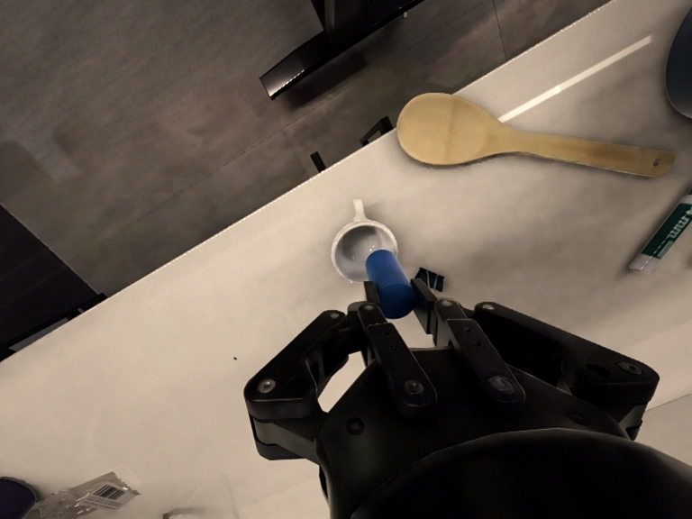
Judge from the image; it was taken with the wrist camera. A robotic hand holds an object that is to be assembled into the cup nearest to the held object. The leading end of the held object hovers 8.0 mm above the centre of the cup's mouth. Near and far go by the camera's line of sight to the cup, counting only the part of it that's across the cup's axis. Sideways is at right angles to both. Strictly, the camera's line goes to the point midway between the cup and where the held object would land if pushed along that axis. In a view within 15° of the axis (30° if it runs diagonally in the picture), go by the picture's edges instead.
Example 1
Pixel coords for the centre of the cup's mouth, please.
(365, 255)
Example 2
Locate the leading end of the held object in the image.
(381, 264)
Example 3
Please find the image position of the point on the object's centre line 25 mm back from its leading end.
(385, 277)
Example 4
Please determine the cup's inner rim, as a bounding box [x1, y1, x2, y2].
[335, 225, 395, 282]
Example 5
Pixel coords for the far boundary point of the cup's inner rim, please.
(377, 279)
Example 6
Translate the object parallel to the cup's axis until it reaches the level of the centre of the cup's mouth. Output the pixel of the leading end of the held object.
(379, 261)
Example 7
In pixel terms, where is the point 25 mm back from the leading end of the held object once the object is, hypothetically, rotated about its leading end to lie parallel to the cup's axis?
(387, 275)
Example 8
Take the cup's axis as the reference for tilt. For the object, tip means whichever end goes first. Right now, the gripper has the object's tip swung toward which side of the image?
Right
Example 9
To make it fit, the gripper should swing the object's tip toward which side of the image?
Left
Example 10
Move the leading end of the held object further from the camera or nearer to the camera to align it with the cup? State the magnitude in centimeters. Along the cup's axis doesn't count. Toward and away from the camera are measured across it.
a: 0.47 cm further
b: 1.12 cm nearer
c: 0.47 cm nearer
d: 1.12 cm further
b
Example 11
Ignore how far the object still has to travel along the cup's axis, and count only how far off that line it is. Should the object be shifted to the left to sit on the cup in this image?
Yes
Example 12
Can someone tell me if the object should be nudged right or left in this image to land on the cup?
It should be nudged left.
